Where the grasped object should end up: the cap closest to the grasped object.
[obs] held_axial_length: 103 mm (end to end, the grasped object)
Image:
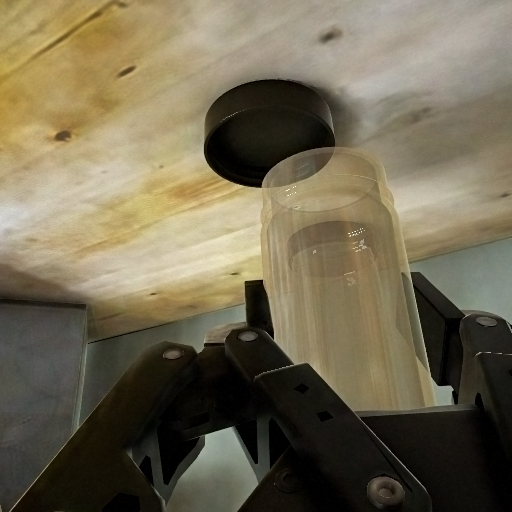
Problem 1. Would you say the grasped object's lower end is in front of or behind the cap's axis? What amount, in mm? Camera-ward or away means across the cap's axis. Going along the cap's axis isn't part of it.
behind, 2.6 mm
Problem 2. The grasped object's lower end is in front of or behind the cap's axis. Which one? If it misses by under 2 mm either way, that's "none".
behind
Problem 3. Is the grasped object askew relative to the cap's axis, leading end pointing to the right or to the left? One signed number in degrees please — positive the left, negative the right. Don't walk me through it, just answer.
+1
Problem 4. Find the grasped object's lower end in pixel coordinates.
(322, 184)
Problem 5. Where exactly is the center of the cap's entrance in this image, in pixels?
(269, 151)
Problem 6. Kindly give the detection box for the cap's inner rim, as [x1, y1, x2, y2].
[206, 107, 332, 186]
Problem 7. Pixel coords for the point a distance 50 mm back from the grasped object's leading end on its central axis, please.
(339, 316)
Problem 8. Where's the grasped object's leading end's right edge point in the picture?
(384, 177)
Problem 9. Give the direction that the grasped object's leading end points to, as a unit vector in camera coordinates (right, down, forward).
[-0.05, -0.91, 0.41]
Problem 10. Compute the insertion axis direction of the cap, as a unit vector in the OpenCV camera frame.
[-0.04, -0.90, 0.42]
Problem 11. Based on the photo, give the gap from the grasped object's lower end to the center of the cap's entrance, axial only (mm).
15.3 mm
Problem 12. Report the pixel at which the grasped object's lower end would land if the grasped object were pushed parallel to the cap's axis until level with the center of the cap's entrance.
(318, 150)
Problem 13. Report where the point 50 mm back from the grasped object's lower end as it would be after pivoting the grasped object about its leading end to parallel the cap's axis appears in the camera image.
(338, 315)
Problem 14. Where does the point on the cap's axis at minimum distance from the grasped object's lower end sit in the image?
(271, 186)
